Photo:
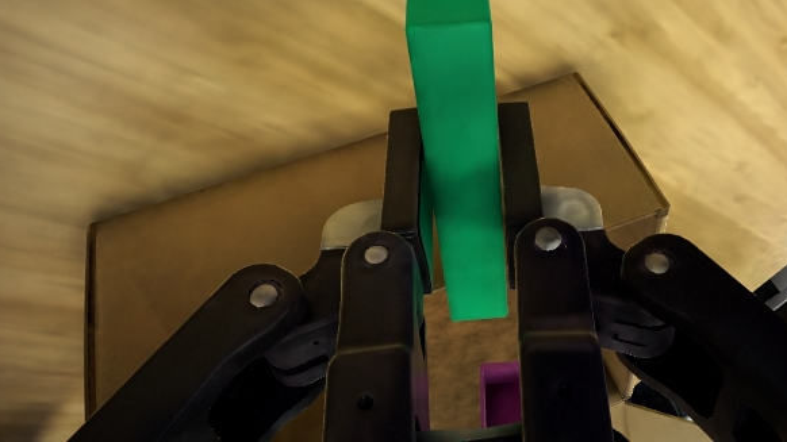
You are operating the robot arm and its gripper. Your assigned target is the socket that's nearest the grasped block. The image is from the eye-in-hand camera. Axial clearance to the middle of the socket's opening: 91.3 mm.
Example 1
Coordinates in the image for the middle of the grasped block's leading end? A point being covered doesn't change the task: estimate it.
(477, 275)
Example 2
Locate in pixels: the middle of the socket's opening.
(505, 405)
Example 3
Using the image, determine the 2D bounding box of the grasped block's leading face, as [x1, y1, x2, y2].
[448, 233, 508, 323]
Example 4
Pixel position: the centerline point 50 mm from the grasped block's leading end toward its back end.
(463, 141)
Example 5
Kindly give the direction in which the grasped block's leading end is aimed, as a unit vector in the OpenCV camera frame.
[0.03, 0.72, 0.69]
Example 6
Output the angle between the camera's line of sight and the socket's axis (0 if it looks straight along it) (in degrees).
23°
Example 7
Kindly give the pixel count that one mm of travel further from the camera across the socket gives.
2.6
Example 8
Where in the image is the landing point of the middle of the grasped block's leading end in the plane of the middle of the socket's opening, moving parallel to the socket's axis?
(491, 412)
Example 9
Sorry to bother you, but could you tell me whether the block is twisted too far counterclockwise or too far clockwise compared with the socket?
Counterclockwise
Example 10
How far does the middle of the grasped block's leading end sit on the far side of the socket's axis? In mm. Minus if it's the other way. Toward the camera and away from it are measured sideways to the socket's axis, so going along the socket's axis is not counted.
-2.0
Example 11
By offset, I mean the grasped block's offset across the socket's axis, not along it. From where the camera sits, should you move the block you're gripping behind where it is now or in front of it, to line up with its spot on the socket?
Behind
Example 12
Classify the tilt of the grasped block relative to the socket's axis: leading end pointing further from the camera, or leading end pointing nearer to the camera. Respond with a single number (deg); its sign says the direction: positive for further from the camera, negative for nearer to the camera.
-3
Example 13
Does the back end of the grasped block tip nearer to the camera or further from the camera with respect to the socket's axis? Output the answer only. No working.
further
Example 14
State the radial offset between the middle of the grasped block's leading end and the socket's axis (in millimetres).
5.7 mm
